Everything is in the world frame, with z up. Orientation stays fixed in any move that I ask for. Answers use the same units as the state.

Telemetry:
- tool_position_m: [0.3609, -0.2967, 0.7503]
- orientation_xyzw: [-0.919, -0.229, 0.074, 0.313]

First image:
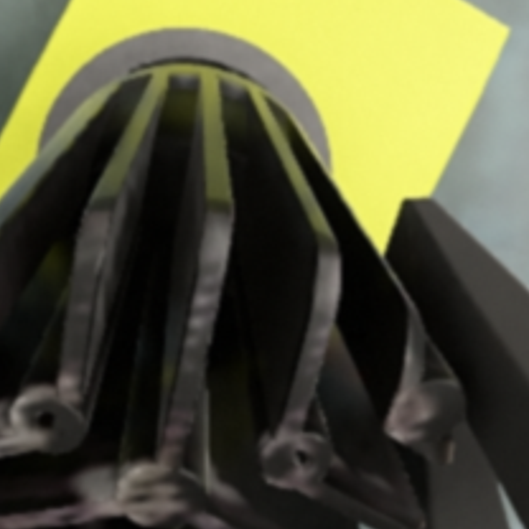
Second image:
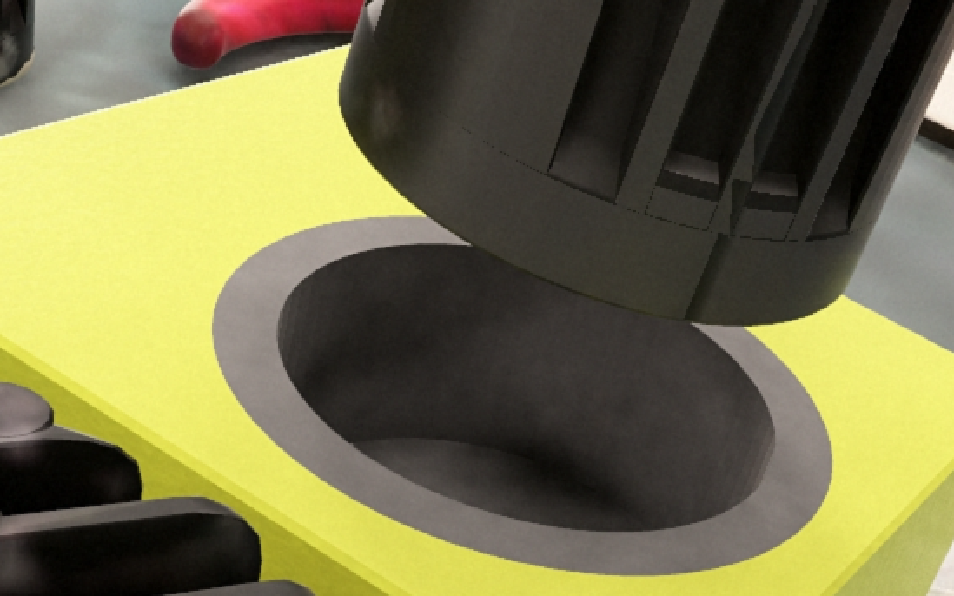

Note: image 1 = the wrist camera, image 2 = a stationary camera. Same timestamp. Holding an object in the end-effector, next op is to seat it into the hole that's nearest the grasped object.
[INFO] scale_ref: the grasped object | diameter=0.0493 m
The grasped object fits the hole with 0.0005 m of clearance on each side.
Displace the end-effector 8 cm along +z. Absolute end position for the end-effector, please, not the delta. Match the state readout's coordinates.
[0.3609, -0.2967, 0.8303]
